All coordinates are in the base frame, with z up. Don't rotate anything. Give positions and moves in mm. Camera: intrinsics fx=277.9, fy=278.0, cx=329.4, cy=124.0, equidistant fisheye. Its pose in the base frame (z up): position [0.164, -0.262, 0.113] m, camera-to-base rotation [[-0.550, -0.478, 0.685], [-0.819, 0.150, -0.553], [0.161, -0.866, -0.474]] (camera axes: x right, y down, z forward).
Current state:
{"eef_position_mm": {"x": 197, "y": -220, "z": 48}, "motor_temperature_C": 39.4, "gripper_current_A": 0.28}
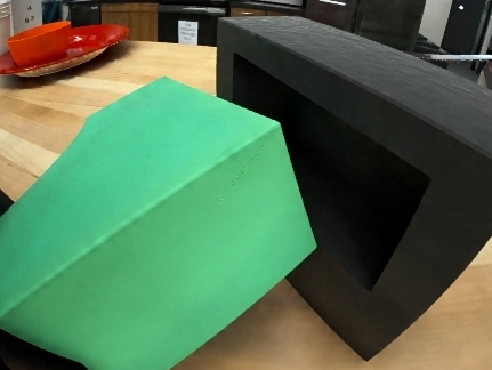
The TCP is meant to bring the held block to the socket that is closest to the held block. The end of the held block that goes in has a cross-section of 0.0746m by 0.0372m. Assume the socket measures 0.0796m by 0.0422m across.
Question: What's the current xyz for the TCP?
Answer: {"x": 197, "y": -220, "z": 48}

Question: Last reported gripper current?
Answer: 0.28 A

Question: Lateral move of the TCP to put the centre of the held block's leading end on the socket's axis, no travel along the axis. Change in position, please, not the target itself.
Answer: {"x": -15, "y": -2, "z": 0}
